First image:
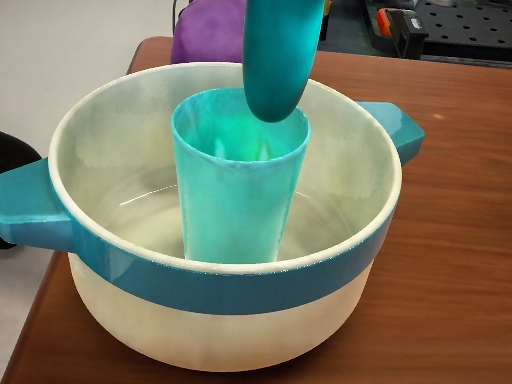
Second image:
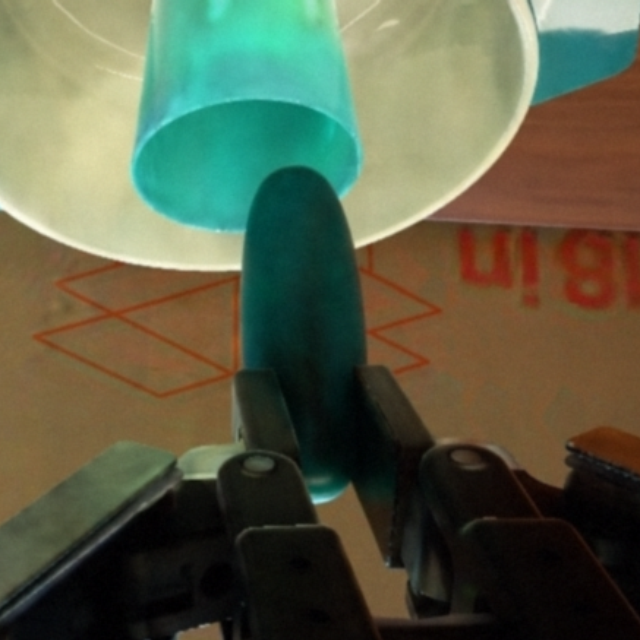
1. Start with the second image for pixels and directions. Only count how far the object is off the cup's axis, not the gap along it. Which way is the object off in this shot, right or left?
It's off to the right.
